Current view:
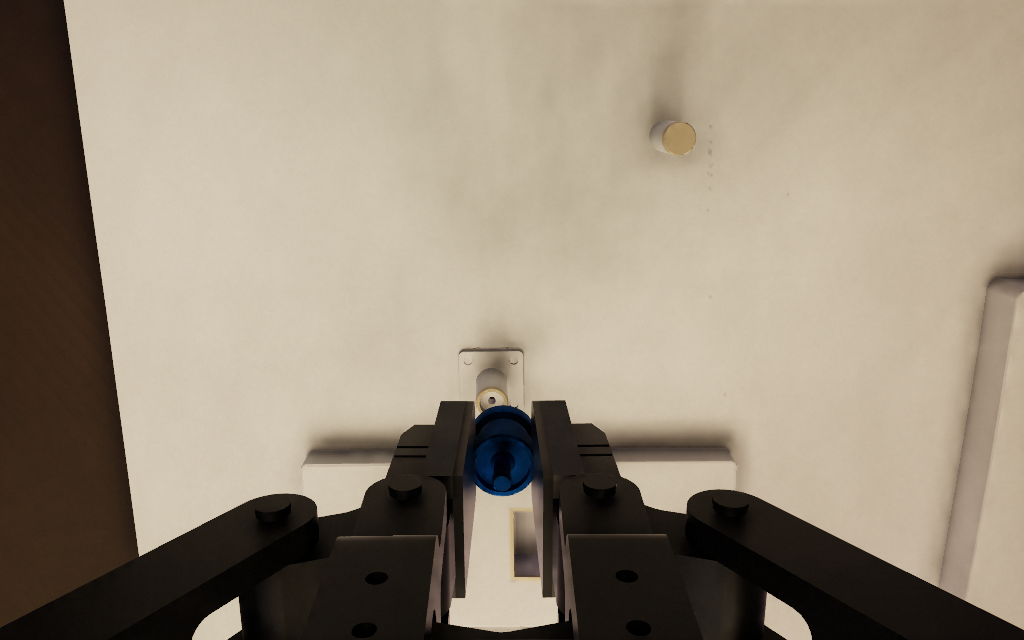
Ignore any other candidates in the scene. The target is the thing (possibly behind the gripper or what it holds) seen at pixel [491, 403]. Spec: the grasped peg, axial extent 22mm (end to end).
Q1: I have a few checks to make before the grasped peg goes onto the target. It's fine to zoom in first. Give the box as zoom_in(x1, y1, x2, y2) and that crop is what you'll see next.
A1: zoom_in(420, 310, 620, 510)
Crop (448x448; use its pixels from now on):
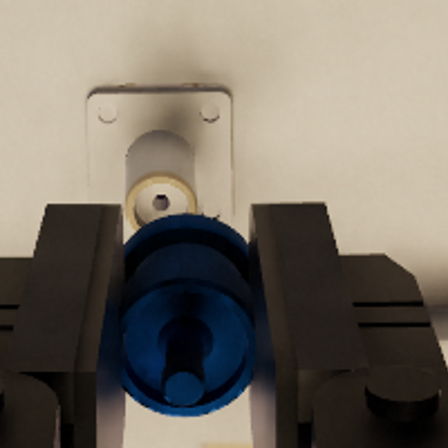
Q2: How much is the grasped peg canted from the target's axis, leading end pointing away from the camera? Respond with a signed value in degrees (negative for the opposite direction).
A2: -1
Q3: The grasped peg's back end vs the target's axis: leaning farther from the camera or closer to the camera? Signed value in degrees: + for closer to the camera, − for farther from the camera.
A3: -1
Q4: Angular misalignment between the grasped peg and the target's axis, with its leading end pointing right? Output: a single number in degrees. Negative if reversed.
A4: 1
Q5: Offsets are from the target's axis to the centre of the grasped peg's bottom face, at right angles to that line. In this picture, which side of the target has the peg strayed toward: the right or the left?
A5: It has strayed toward the right.
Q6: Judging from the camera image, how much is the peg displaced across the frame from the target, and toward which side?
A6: 3 mm toward the right
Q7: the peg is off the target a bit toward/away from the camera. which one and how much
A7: toward, 3 mm
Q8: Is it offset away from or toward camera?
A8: Toward
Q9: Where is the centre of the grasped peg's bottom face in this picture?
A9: (187, 278)
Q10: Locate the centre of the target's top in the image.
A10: (160, 210)
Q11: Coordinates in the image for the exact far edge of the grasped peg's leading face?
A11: (186, 345)
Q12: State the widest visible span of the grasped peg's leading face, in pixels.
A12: 147
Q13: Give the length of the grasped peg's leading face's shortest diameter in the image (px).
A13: 132
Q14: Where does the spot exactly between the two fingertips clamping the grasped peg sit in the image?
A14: (186, 335)
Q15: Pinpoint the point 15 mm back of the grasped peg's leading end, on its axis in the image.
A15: (186, 349)
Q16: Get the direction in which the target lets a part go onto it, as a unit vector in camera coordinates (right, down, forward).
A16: [-0.01, -0.26, 0.97]
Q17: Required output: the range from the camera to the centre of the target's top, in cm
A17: 19.5 cm
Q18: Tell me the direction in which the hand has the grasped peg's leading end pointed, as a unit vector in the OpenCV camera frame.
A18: [0.00, -0.28, 0.96]
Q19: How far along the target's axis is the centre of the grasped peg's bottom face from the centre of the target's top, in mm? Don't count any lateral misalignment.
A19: 26 mm
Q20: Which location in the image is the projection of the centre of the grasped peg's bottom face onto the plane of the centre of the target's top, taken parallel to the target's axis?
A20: (187, 183)
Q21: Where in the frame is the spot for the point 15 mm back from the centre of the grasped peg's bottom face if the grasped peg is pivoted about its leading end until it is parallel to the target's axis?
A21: (187, 346)
